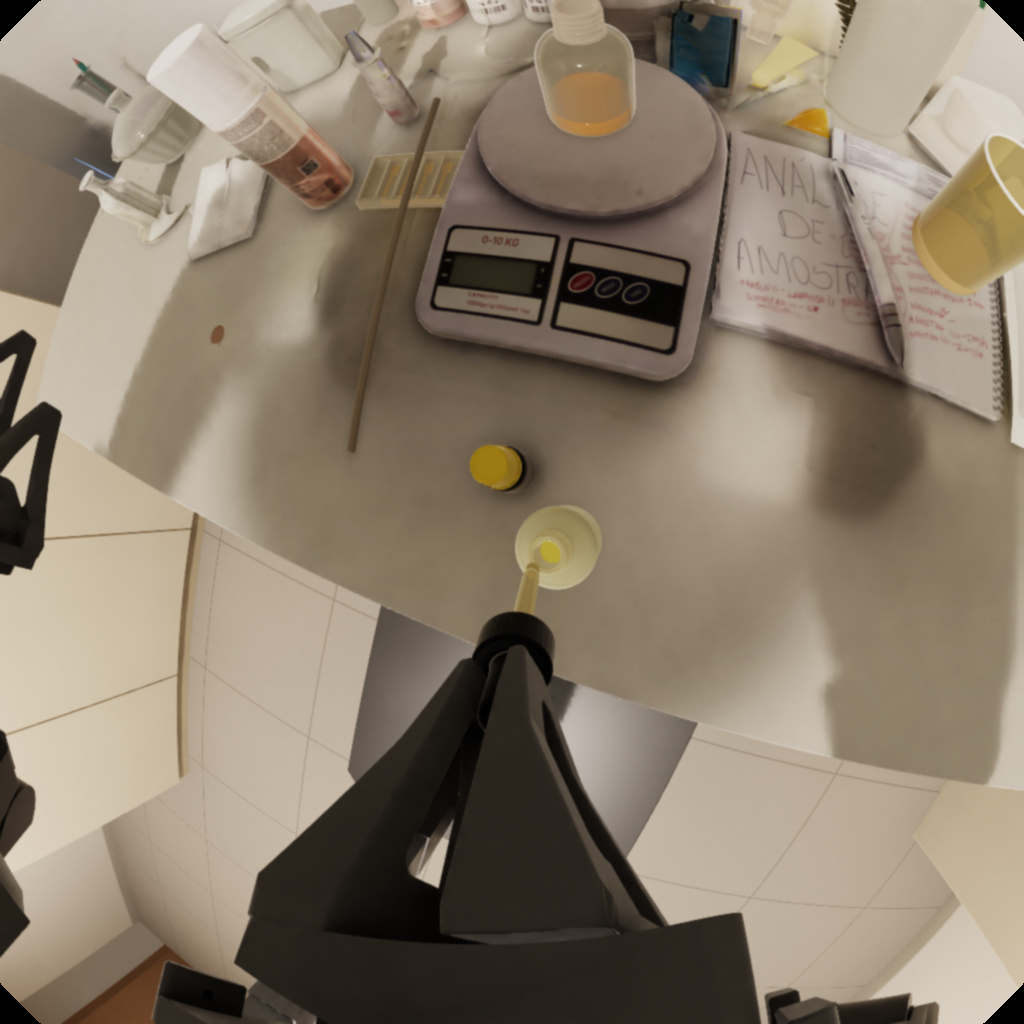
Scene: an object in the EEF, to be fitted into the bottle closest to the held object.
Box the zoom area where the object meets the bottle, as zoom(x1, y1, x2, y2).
zoom(490, 520, 590, 620)
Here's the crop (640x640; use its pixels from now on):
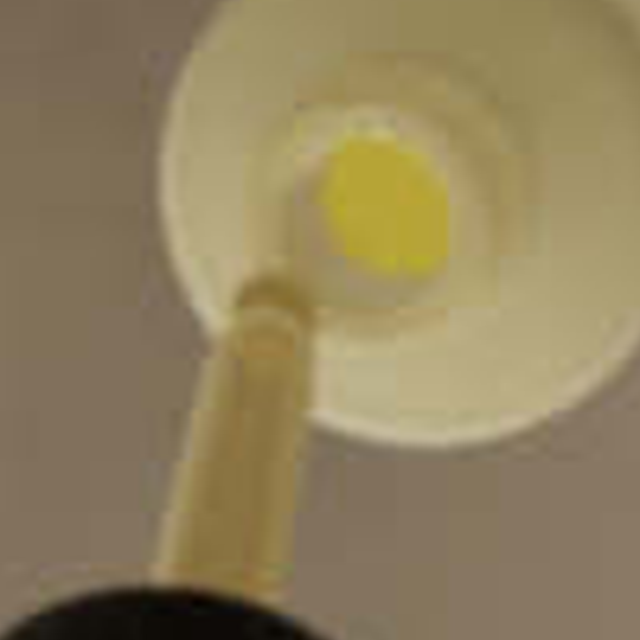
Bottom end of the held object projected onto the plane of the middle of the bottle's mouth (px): [284, 292]
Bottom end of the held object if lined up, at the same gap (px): [358, 227]
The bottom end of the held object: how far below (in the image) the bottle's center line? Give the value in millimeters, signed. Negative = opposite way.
4.8
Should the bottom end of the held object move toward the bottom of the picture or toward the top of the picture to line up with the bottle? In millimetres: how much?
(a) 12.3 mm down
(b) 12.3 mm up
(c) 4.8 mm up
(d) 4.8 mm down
c
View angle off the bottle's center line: 11 degrees
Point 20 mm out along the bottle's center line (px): [310, 260]
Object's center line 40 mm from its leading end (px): [216, 586]
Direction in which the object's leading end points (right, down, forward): [0.12, -0.28, 0.95]
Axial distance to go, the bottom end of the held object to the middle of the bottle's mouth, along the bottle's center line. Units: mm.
Hard to tell from nearly end-on: probably 0 to 19 mm. A look from the side would help.
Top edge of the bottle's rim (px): [365, 136]
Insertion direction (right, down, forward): [0.23, -0.02, 0.97]
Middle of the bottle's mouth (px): [365, 222]
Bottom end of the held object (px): [276, 298]
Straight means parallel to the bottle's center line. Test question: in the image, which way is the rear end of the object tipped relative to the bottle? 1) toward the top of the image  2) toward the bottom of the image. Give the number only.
2
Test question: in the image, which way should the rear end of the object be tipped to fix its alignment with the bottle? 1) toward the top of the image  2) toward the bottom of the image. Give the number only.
1
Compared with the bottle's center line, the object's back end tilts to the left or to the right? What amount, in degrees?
Right, 6 degrees
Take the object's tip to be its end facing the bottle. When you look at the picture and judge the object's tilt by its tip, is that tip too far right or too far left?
The tip is too far left.
